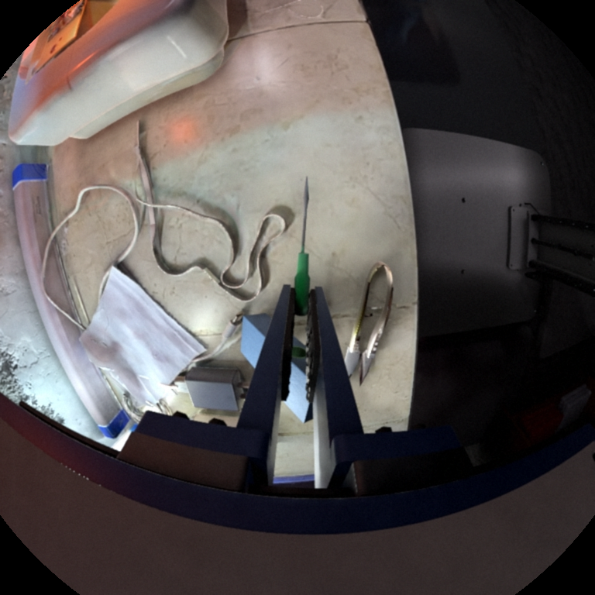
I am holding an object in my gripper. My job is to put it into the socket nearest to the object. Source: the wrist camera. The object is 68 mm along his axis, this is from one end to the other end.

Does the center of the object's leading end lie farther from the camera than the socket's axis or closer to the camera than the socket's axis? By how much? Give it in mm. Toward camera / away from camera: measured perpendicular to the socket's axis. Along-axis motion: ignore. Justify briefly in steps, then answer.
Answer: Leading end at (300, 314), socket at (297, 352)
Gap along the axis ≈ 26.0 mm
Pushed straight in, it lands at (293, 356)
Its miss has a component of 5.4 px closer to the camera
Scale that way ≈ 0.93 px/mm
Offset = 5.4 / 0.93 = 5.8 mm
So: closer, 5.8 mm

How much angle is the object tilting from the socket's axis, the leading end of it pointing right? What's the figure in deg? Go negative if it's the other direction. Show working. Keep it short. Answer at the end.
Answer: Leading end at (300, 314)
50 mm back along its center line: (305, 213)
If it were straight, that would be at (317, 215)
The difference has a component of 12.4 px left
At about 2.16 px/mm, that's 12.4 / 2.16 = 5.7 mm
Its back end leans asin(5.7 / 50) = 7° that way, so its leading end points right
So: 7

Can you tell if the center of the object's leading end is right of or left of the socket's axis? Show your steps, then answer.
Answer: Leading end at (300, 314), socket at (297, 352)
Gap along the axis ≈ 26.0 mm
Pushed straight in, it lands at (293, 356)
Its miss has a component of 3.7 px left
Scale that way ≈ 1.77 px/mm
Offset = 3.7 / 1.77 = 2.1 mm
So: left

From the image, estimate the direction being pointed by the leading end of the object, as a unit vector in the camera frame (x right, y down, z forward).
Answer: [-0.04, 0.95, 0.31]

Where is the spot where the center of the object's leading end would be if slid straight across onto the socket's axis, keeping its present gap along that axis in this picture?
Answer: (305, 310)
